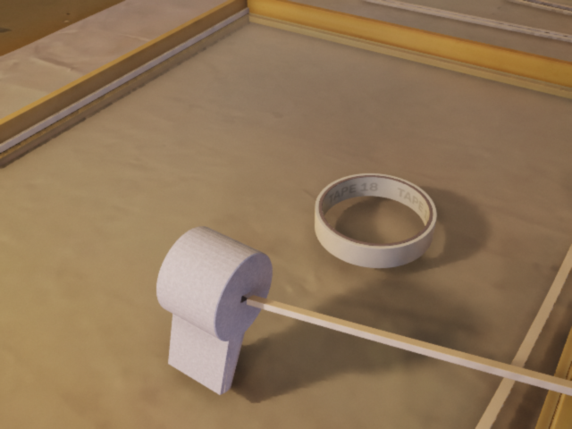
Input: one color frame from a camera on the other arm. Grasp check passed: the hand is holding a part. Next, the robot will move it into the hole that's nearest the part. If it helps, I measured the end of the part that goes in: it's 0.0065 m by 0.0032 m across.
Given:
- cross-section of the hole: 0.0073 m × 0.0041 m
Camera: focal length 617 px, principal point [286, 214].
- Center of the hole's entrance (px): [245, 297]
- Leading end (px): [250, 299]
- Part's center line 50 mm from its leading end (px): [342, 324]
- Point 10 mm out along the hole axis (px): [261, 305]
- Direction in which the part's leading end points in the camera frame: [-0.86, -0.16, 0.48]
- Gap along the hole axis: 3.1 mm
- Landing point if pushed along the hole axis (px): [244, 297]

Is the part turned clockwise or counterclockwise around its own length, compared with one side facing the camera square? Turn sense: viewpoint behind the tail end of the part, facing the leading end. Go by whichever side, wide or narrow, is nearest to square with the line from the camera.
Counterclockwise

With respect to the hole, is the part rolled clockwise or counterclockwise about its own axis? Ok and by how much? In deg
Hard to tell from this view: probably between 12° clockwise and 24° counterclockwise. A closer look or another angle would help.

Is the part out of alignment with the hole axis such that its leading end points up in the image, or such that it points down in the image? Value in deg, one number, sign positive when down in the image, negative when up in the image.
10

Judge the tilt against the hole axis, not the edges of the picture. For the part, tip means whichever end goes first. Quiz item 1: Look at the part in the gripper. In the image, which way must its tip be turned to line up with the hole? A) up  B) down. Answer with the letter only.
A

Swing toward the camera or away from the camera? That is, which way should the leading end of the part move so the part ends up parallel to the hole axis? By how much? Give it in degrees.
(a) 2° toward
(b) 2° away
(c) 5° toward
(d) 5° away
c

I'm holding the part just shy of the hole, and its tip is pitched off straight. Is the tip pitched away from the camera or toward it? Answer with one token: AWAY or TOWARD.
AWAY
